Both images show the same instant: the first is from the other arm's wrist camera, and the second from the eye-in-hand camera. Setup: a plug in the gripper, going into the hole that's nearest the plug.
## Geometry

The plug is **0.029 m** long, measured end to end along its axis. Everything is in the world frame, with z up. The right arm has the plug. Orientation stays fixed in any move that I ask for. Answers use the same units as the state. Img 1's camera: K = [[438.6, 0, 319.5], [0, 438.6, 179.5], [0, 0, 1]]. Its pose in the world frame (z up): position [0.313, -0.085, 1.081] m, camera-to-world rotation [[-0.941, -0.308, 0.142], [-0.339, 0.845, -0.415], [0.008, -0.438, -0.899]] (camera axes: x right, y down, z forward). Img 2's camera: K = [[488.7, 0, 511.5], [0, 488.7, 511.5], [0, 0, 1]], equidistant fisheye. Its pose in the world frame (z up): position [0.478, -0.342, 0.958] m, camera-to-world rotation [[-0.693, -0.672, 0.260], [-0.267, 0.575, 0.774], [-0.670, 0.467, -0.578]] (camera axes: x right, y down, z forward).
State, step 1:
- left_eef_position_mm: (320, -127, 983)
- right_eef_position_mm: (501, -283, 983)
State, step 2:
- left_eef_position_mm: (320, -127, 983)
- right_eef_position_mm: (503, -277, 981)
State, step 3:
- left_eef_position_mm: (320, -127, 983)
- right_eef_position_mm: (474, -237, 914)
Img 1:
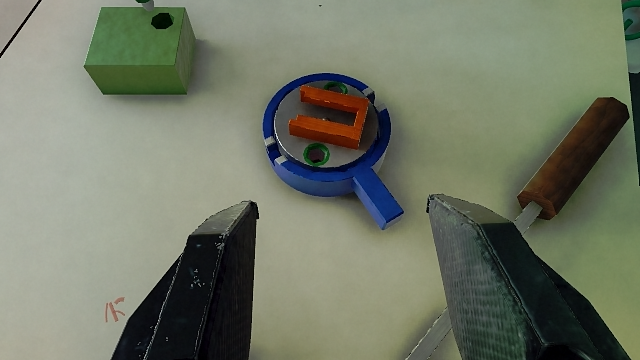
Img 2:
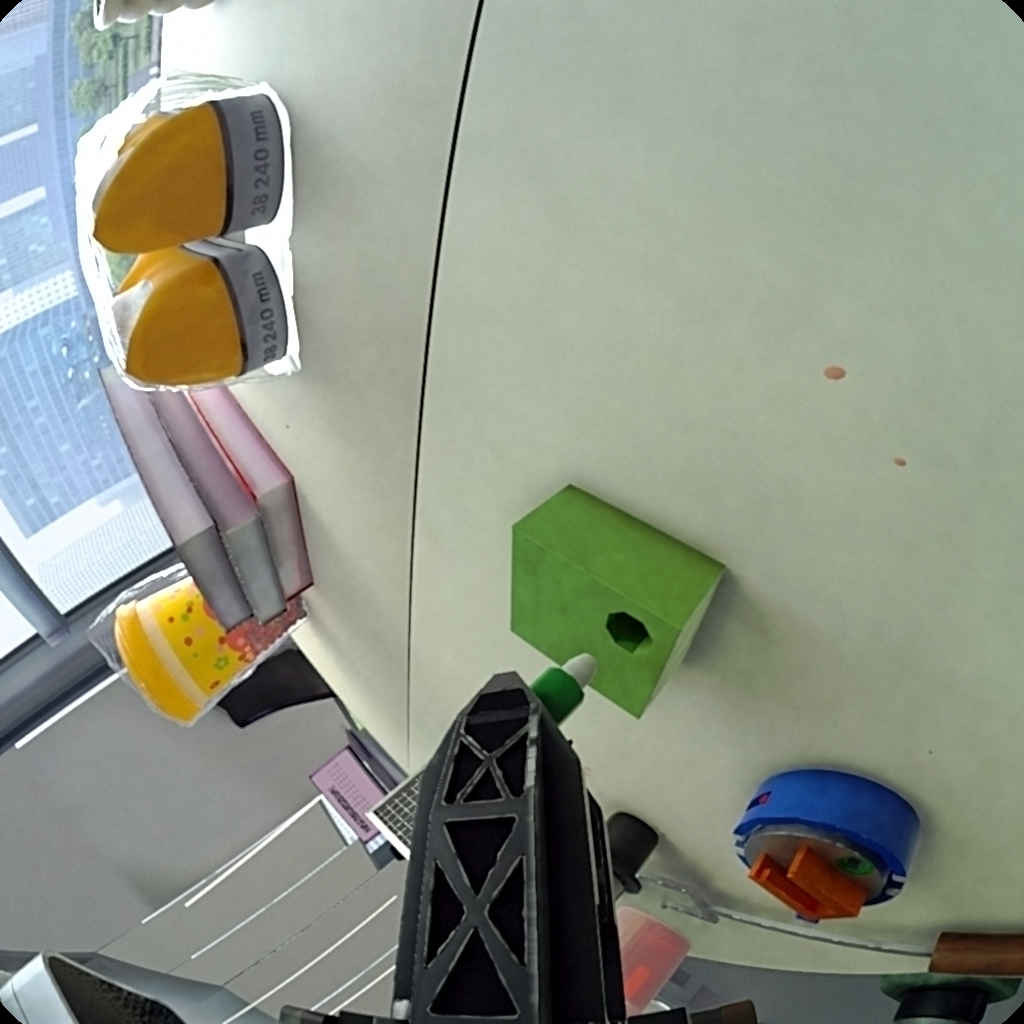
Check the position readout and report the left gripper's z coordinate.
983

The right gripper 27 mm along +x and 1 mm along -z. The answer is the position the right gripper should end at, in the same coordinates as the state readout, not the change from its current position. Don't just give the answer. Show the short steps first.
Now at (474, -237, 914)
Move by (27, 0, -1)
x: 474 + 27 = 501
y: -237 + 0 = -237
z: 914 - 1 = 913
=> (501, -237, 913)
